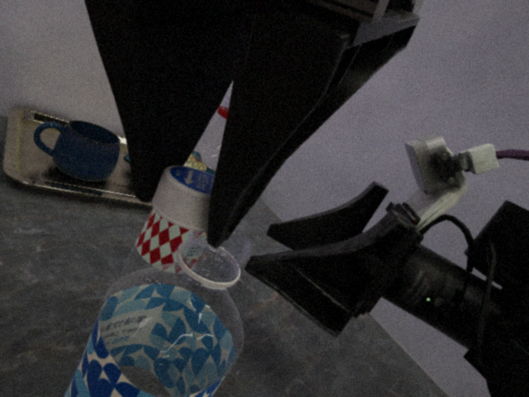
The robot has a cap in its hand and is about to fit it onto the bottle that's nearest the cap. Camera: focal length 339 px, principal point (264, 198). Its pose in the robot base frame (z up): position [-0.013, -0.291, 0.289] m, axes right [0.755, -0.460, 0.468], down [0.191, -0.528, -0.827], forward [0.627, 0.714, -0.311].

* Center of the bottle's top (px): (225, 233)
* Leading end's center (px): (188, 212)
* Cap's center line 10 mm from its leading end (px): (196, 190)
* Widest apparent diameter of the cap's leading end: 75 px
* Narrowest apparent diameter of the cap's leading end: 30 px
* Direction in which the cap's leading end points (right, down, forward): [-0.40, 0.87, 0.29]
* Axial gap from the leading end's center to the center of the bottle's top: 2.3 mm
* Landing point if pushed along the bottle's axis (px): (186, 216)
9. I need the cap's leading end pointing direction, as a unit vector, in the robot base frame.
[0.05, -0.07, -1.00]
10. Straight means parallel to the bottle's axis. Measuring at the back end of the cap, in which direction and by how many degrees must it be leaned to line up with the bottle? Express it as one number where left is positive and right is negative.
-5°
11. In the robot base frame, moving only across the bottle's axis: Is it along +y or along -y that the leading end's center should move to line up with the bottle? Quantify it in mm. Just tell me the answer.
-y, 7.8 mm
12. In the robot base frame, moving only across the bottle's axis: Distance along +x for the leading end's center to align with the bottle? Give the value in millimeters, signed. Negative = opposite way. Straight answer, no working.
15.9
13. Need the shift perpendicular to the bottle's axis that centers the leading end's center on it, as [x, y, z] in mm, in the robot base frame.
[15.9, -7.8, 0.0]
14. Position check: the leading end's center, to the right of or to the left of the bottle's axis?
Left
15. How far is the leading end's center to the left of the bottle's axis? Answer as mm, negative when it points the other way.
17.5
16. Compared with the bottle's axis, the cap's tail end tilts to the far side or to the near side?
Far side
